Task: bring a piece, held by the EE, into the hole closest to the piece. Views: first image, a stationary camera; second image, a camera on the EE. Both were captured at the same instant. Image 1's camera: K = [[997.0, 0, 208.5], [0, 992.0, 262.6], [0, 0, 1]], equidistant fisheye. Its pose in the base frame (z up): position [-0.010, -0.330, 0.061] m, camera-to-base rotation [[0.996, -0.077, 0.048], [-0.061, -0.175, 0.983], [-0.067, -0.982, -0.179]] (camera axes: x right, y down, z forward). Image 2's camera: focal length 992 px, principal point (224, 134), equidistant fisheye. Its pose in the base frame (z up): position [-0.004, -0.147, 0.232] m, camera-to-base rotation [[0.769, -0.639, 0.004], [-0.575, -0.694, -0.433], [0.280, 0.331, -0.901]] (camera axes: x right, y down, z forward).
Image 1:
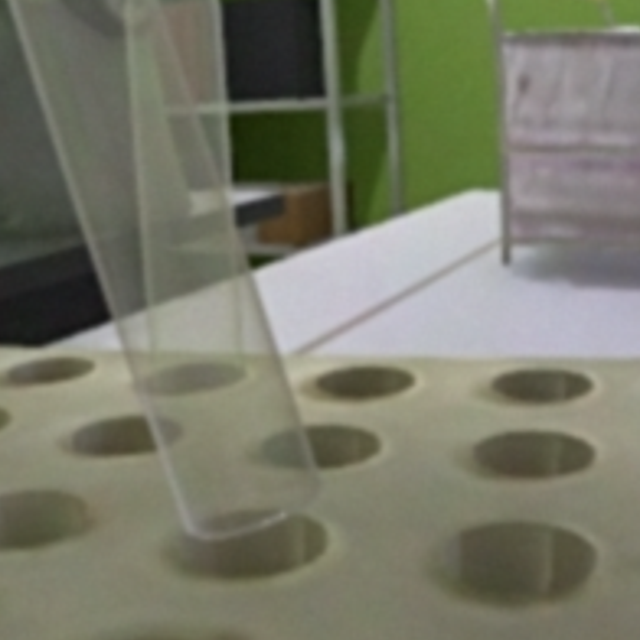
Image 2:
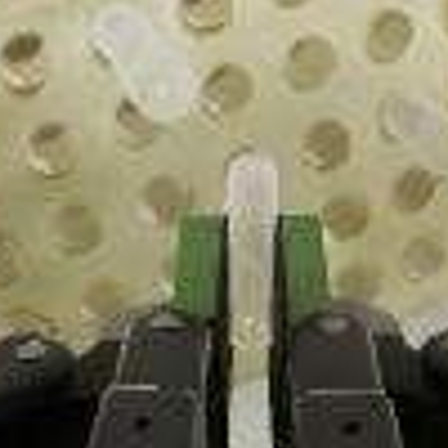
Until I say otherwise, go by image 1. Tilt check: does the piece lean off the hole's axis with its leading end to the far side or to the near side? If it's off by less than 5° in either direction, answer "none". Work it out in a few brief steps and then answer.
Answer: If it were straight, the piece would be seen about 65° from end-on
It's seen about 76° from end-on
Its rear end leans 76 - 65 = 11° to the far side, so its leading end points to the near side
=> Near side
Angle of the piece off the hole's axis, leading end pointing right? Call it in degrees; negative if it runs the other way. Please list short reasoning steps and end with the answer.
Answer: Leading end at (255, 512)
30 mm back along its center line: (133, 152)
If it were straight, that would be at (232, 129)
The difference has a component of 103.3 px left
At about 13.31 px/mm, that's 103.3 / 13.31 = 7.8 mm
Its rear end leans asin(7.8 / 30) = 15° that way, so its leading end points right
=> 15
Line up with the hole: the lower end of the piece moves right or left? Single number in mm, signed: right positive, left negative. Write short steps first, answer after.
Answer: Leading end at (255, 512), hole at (253, 541)
Gap along the axis ≈ 2.7 mm
Pushed straight in, it lands at (257, 541)
Its miss has a component of 3.5 px right
Scale that way ≈ 12.5 px/mm
Offset = 3.5 / 12.5 = 0.3 mm
=> -0.3
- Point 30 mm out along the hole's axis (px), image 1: (230, 166)
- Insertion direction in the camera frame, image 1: [0.07, 0.98, 0.18]
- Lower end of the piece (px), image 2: (252, 174)
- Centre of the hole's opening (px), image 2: (247, 171)
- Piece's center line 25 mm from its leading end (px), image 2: (251, 219)
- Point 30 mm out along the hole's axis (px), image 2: (290, 222)
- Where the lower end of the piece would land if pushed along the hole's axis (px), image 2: (248, 170)
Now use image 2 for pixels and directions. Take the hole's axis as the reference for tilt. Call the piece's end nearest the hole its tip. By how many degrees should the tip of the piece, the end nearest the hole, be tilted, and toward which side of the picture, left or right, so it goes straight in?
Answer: 18° to the left
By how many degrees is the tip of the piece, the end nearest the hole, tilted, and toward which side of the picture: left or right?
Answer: 18° to the right
